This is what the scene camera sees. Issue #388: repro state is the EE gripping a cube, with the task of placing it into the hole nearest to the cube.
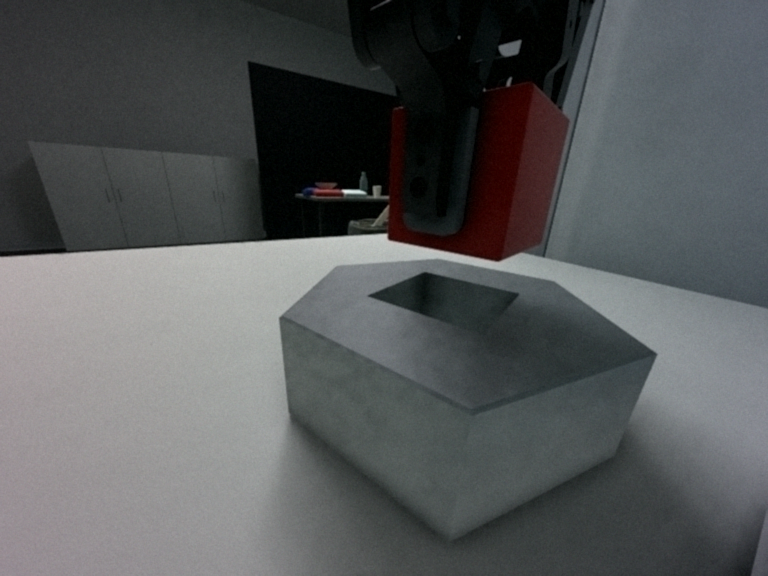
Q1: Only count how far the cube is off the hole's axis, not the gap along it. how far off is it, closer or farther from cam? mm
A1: farther, 3.3 mm

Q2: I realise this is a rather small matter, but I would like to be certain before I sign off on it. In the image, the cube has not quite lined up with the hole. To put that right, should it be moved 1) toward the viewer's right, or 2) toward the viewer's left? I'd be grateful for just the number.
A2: 2

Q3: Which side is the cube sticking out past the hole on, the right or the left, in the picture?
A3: right

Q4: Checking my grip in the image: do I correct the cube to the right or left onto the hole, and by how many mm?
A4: Left, 5.4 mm
